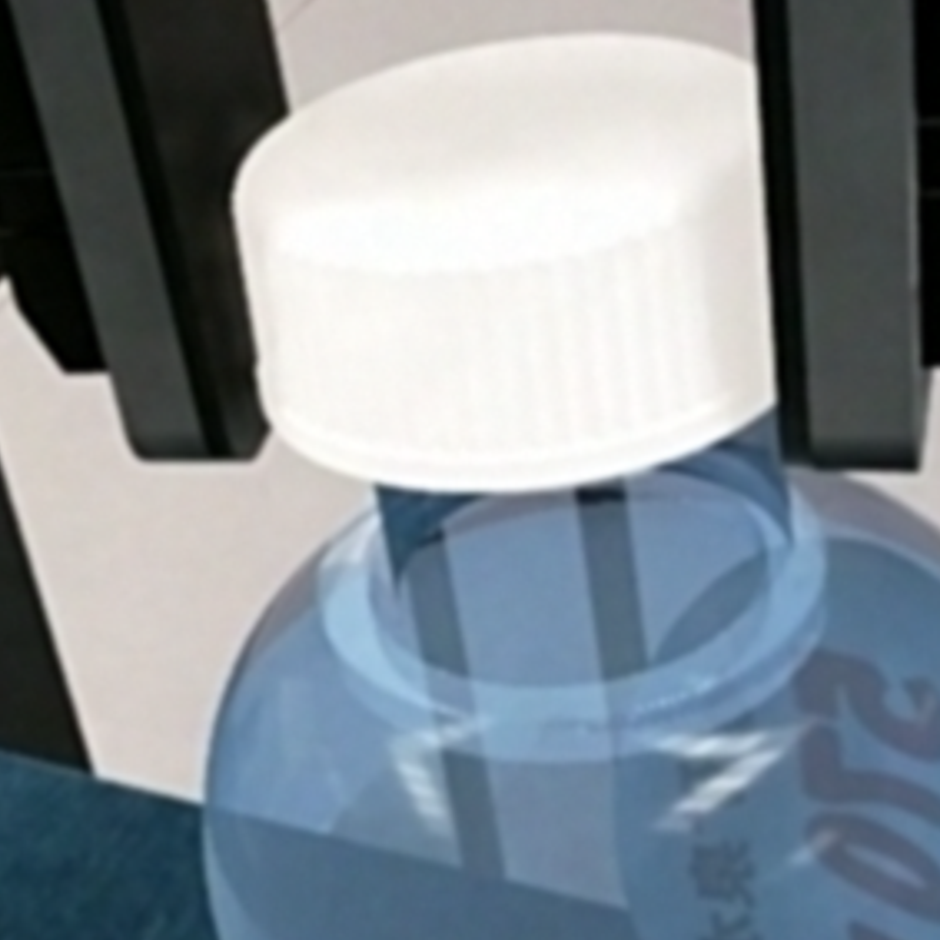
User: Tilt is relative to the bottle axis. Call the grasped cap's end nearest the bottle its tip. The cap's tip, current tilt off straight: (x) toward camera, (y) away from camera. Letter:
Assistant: x
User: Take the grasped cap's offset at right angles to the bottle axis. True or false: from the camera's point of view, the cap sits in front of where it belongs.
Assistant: True
